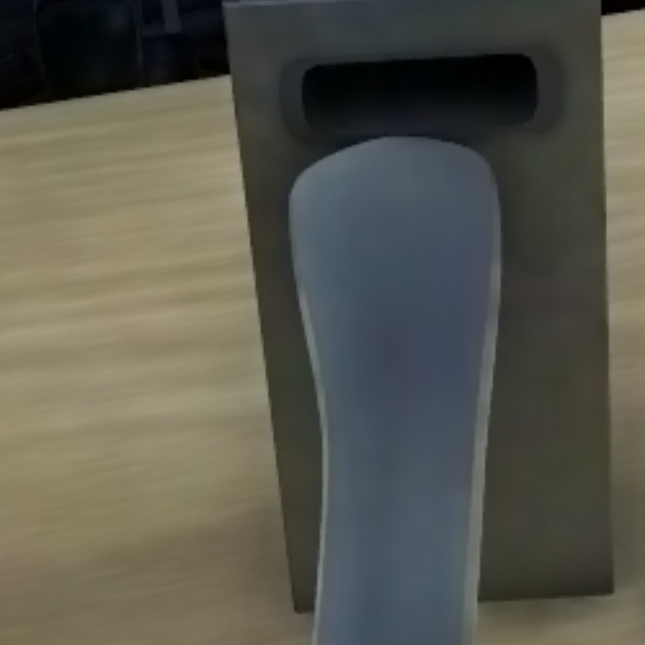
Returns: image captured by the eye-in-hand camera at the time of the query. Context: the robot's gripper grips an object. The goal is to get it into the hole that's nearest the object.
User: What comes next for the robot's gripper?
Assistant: Roll the object 2° clockwise, as seen from its back end. Move the object 3 mm to the right and 4 mm toward the viewer. Then slide it straight in.
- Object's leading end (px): (393, 148)
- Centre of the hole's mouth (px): (420, 96)
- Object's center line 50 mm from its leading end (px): (397, 482)
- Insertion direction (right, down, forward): [-0.03, -0.47, 0.88]
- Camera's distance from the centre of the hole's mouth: 21.7 cm
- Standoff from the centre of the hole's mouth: 3 mm
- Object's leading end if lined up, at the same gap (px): (420, 112)
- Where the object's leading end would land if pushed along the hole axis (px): (393, 132)
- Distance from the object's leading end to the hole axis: 5 mm
